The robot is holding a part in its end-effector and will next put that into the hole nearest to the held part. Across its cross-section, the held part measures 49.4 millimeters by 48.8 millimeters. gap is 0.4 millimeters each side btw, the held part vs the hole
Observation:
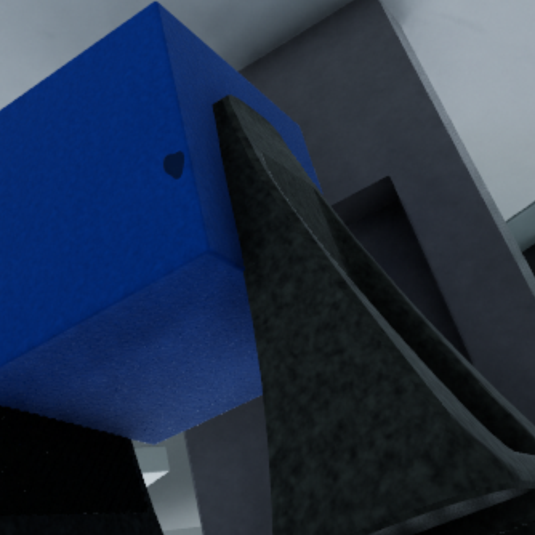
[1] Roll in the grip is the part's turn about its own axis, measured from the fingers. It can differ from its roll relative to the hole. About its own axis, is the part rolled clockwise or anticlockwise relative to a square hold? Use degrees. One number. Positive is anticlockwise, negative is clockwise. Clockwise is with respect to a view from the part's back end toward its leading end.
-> 0
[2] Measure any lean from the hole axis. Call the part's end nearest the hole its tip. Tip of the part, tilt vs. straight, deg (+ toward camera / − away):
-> 3°
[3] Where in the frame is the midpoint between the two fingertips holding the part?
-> (141, 192)
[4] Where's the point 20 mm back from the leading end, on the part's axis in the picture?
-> (171, 244)
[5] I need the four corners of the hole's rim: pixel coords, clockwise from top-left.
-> (231, 258), (389, 174), (474, 366), (281, 448)
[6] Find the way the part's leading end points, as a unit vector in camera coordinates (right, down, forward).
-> [0.56, 0.47, 0.68]
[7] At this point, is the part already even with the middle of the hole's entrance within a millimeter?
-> No
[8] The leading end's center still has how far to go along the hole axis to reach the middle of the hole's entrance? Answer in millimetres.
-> 43.6 mm
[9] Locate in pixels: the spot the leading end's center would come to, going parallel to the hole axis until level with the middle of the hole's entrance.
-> (327, 323)
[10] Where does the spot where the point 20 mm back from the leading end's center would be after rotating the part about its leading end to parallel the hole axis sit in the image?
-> (174, 249)
